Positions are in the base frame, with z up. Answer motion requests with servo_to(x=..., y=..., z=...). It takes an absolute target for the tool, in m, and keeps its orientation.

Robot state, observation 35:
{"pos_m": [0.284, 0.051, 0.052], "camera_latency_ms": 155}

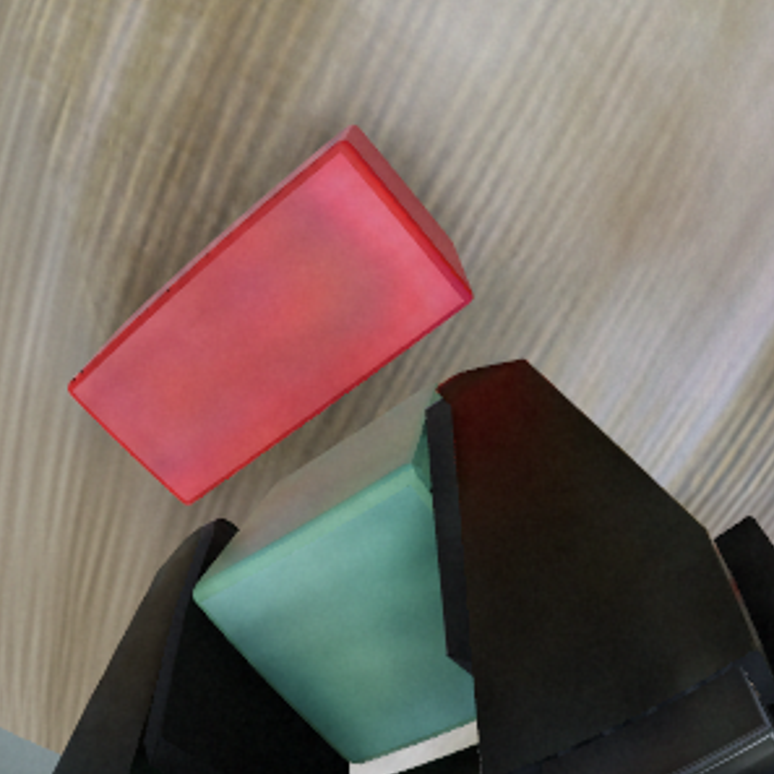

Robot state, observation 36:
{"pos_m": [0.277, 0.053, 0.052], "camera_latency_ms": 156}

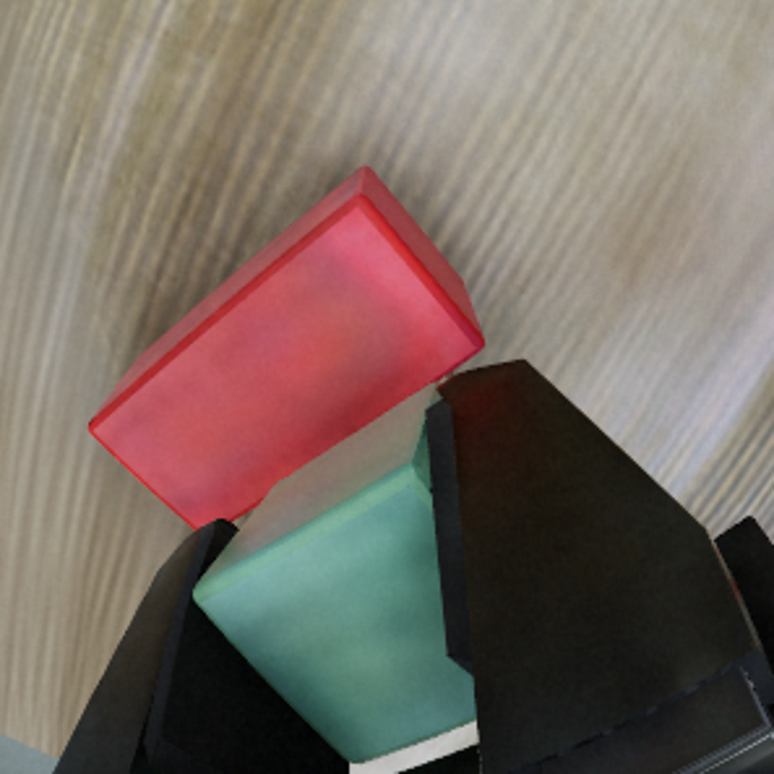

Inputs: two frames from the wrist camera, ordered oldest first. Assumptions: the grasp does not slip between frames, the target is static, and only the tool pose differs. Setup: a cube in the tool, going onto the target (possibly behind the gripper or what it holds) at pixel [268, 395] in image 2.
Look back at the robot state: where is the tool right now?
[0.277, 0.053, 0.052]

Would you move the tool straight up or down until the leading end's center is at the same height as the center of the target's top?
servo_to(x=0.277, y=0.053, z=0.039)

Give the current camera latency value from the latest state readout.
156 ms

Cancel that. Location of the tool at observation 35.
[0.284, 0.051, 0.052]
